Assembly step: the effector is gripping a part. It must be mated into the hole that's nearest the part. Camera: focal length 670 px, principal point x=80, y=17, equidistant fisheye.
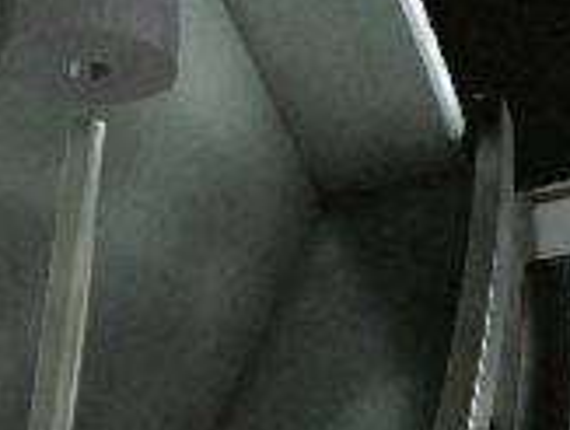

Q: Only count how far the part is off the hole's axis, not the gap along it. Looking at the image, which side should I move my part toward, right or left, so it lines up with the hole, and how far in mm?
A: Left, 0.8 mm
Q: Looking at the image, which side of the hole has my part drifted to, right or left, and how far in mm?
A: Right, 0.8 mm
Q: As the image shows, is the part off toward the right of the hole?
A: Yes
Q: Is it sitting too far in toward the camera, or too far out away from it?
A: Too far in toward the camera
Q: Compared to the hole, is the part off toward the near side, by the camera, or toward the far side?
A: Toward the near side, 1.8 mm.
